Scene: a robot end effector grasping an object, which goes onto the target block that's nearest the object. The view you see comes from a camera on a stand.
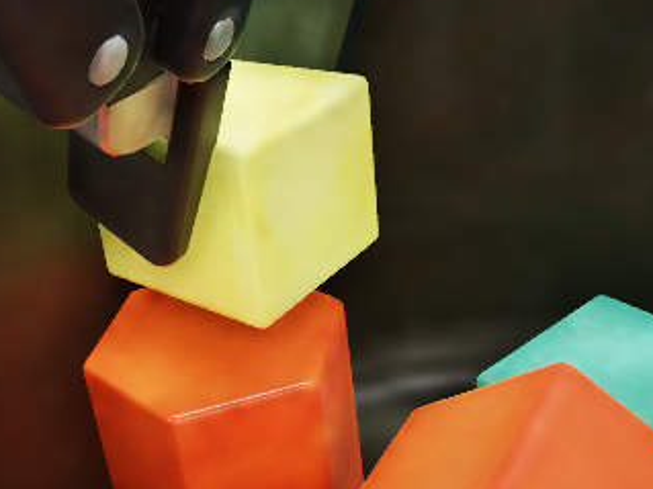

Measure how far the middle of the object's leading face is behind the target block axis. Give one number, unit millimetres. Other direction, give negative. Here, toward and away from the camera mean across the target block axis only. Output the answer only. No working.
9.2
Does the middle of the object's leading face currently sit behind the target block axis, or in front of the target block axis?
behind
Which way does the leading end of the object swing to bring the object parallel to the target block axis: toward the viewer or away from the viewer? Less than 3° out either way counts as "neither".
neither
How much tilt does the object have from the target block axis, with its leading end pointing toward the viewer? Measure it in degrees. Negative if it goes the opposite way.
0.6
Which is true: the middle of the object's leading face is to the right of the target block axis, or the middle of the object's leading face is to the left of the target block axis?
right
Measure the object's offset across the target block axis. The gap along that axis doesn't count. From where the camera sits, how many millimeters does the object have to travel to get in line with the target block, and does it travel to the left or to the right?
6.4 mm, to the left
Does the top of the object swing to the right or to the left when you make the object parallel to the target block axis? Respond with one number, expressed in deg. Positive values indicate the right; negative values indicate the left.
-1.3
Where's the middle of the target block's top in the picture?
(213, 331)
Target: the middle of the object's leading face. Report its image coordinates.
(242, 257)
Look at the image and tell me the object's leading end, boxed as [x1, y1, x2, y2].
[106, 199, 381, 334]
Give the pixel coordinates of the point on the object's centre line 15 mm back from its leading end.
(230, 174)
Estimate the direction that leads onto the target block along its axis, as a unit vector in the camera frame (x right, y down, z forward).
[0.18, 0.90, 0.40]
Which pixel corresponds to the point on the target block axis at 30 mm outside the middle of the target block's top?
(182, 157)
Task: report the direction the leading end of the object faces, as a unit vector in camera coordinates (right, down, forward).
[0.15, 0.91, 0.39]
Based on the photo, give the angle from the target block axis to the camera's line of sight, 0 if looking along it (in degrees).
55.9°
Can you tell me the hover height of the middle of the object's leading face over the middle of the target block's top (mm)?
6.8 mm
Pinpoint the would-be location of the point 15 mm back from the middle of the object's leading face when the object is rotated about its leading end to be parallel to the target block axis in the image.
(228, 174)
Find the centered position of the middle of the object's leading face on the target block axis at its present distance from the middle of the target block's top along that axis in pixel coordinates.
(207, 294)
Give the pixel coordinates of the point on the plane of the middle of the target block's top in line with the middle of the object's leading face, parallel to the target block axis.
(247, 293)
